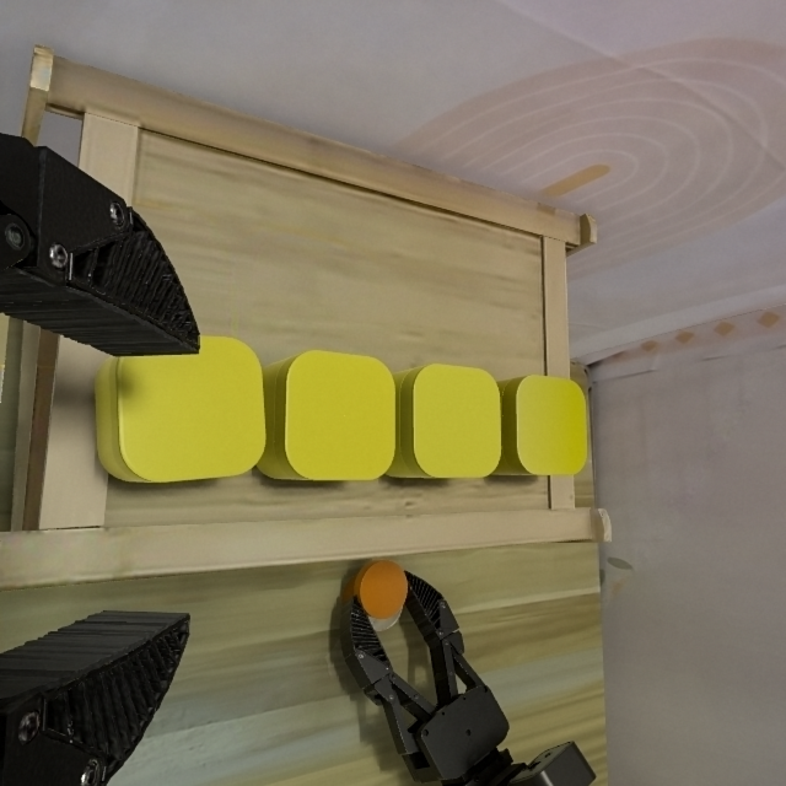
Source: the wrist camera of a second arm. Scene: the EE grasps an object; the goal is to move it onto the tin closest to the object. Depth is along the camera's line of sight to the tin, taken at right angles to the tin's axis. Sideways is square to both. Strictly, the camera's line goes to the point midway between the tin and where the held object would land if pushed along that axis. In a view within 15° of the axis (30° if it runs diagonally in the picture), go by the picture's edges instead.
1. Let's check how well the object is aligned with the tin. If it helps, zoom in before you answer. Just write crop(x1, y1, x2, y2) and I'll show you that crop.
crop(310, 510, 470, 670)
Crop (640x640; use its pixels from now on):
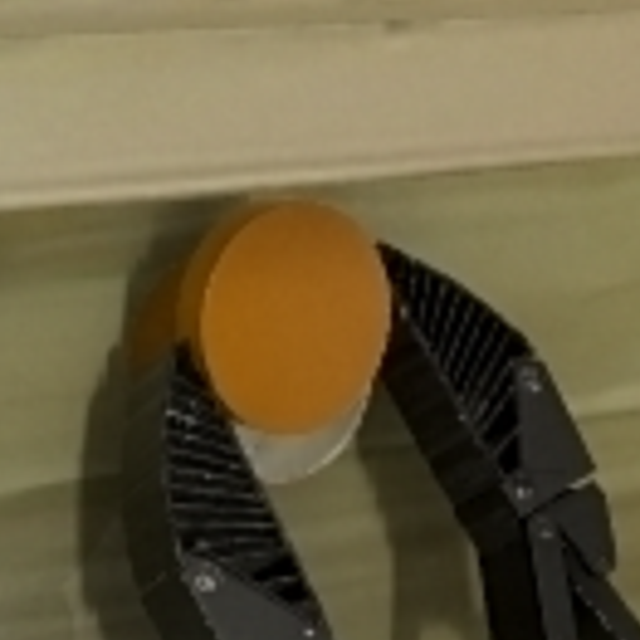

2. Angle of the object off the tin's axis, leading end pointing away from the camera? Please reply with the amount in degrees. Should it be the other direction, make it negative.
0

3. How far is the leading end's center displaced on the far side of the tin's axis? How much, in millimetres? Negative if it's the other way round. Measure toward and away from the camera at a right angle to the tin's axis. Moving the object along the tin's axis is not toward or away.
-8.6

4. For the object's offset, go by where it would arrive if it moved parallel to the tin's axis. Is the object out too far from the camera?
No
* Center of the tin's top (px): (286, 371)
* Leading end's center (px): (272, 312)
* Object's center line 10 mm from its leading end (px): (296, 317)
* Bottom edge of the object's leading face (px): (245, 427)
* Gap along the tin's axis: 1.6 mm
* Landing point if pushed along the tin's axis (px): (268, 311)
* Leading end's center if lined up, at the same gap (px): (289, 372)
